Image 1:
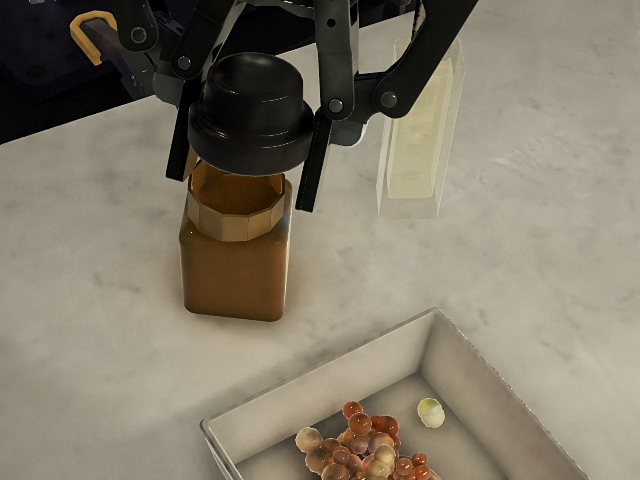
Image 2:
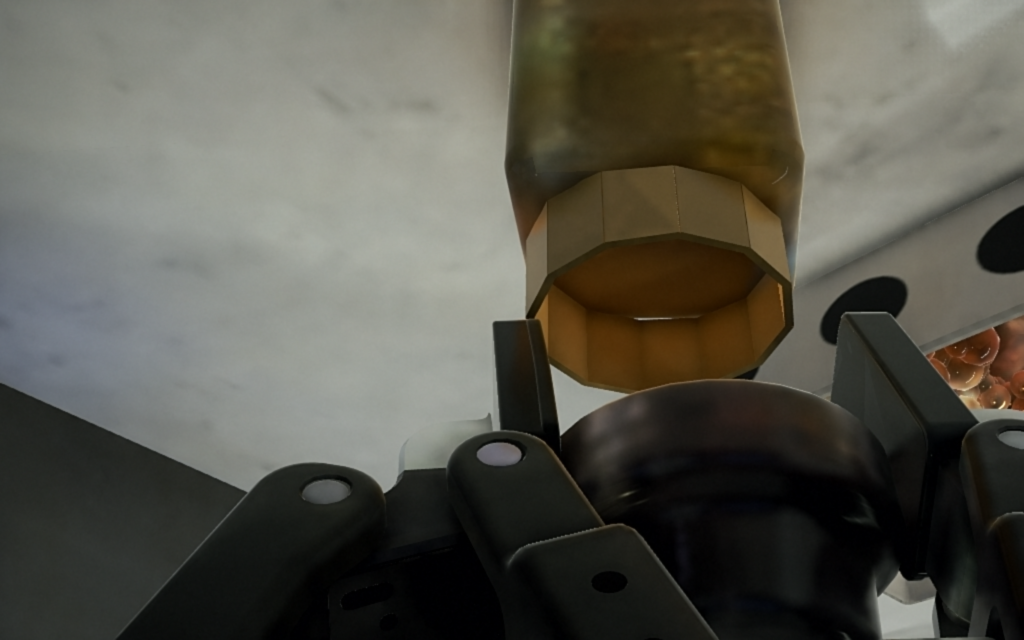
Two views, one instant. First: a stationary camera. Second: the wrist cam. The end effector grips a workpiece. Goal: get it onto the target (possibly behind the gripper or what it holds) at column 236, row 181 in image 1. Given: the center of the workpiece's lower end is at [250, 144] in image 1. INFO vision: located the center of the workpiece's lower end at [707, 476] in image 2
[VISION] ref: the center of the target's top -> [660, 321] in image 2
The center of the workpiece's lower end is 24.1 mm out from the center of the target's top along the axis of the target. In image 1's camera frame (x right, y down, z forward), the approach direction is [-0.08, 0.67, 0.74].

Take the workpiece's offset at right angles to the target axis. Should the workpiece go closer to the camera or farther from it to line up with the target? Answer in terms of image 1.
Farther
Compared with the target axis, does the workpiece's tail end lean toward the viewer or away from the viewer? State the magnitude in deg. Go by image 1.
7° away
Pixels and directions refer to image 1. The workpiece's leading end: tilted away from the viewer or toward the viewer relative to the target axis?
toward
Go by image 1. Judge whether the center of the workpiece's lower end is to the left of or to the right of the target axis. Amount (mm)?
4.4 mm right
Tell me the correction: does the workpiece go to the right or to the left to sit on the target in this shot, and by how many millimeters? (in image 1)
To the left, 4.4 millimeters
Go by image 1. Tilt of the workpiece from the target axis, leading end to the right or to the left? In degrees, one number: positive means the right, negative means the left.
-1
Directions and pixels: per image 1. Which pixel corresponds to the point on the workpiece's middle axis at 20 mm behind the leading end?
[253, 99]
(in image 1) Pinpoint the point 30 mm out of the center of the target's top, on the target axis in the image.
[239, 124]
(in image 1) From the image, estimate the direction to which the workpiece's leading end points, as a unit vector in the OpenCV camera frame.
[-0.09, 0.75, 0.65]
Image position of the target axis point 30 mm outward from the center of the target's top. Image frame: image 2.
[674, 505]
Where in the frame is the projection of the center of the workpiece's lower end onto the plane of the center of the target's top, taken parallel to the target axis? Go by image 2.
[693, 333]
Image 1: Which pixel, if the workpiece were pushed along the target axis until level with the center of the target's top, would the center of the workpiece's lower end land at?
[247, 189]
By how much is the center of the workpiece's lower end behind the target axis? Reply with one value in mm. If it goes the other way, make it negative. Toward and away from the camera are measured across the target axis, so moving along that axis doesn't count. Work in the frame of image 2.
3.5
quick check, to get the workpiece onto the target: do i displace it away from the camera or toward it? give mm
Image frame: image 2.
toward the camera, 3.5 mm
